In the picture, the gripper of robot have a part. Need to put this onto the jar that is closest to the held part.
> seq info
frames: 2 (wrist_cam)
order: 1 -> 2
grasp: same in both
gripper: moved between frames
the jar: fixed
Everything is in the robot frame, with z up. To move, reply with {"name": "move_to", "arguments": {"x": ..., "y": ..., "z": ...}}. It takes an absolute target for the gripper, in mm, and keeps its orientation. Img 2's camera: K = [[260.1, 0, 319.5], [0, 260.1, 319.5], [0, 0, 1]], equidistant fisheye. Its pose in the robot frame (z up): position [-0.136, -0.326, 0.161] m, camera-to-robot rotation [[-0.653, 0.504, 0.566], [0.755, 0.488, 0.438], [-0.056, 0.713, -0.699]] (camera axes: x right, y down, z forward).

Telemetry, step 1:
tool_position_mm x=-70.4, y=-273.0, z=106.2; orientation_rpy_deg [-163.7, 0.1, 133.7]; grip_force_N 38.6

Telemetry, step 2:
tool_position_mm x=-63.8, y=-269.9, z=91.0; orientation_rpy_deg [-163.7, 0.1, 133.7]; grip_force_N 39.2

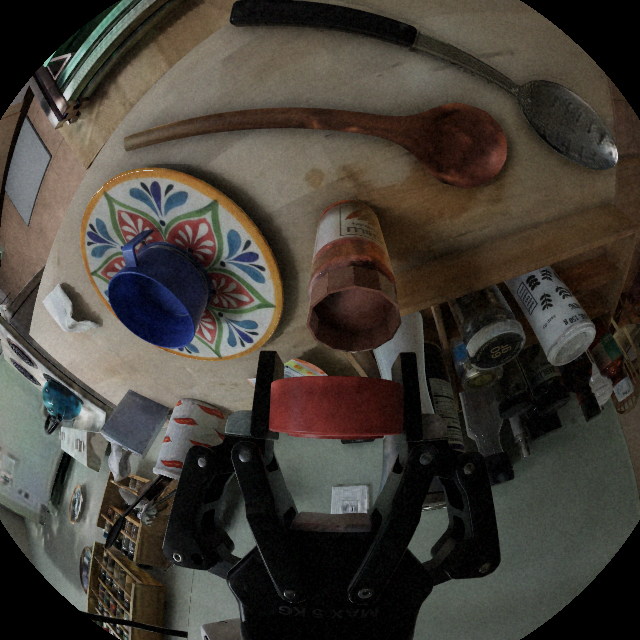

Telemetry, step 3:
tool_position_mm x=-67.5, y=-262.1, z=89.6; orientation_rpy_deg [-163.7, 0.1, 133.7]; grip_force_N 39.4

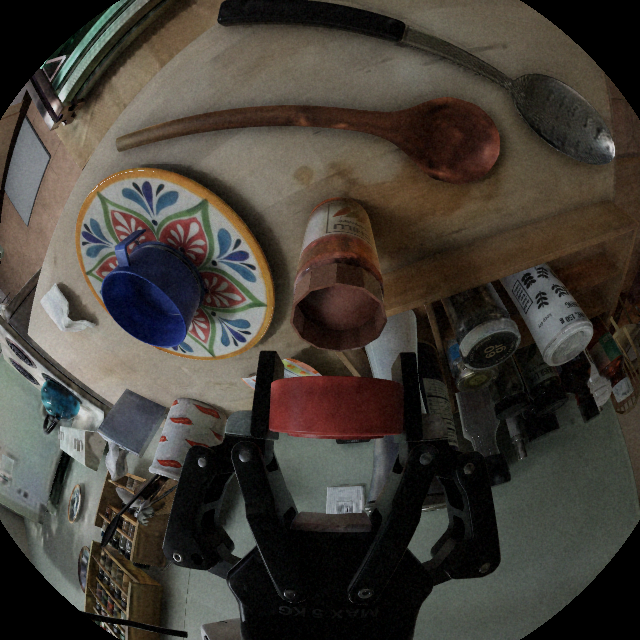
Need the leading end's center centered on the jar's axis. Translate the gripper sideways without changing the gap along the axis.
{"name": "move_to", "arguments": {"x": -69.3, "y": -263.8, "z": 89.6}}
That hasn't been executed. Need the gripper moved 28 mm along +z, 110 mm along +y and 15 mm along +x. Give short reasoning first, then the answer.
Now at x=-67.5, y=-262.1, z=89.6
Move by x=15.0, y=110.0, z=28.0
x: -67.5 + 15.0 = -52.5
y: -262.1 + 110.0 = -152.1
z: 89.6 + 28.0 = 117.6
Answer: {"name": "move_to", "arguments": {"x": -52.5, "y": -152.1, "z": 117.6}}
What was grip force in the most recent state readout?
39.4 N
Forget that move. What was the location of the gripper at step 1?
x=-70.4, y=-273.0, z=106.2
